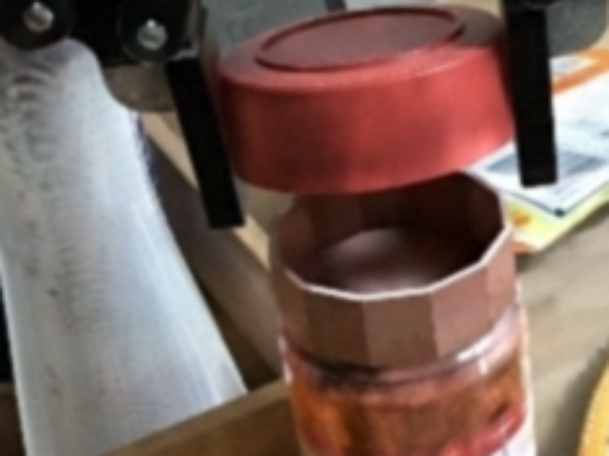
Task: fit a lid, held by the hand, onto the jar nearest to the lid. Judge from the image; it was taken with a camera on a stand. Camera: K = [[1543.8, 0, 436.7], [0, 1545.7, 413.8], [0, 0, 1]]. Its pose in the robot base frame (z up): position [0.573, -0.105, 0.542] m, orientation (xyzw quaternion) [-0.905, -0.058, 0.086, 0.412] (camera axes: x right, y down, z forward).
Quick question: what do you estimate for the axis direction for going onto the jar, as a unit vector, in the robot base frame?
[0.00, 0.00, -1.00]

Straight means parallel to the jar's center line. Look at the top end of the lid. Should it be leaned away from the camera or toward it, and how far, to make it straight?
Toward the camera, 12 degrees

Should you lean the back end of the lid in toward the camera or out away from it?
toward

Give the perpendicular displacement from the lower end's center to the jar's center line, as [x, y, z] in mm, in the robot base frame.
[0.4, -0.6, 0.0]

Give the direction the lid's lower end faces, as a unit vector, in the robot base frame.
[0.06, -0.20, -0.98]

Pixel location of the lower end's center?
x=374, y=141

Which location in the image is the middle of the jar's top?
x=388, y=225

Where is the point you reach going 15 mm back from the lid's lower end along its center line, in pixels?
x=362, y=65

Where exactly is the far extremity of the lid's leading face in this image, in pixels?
x=368, y=100

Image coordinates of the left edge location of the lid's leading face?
x=229, y=164

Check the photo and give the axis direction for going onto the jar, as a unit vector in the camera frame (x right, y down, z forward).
[0.11, 0.76, 0.65]

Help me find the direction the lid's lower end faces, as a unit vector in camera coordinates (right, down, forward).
[0.13, 0.87, 0.47]

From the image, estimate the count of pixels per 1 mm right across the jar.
5.0

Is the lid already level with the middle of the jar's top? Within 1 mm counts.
No

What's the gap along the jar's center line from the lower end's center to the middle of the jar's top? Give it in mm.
19 mm

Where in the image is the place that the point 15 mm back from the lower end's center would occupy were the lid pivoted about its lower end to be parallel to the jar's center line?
x=363, y=71
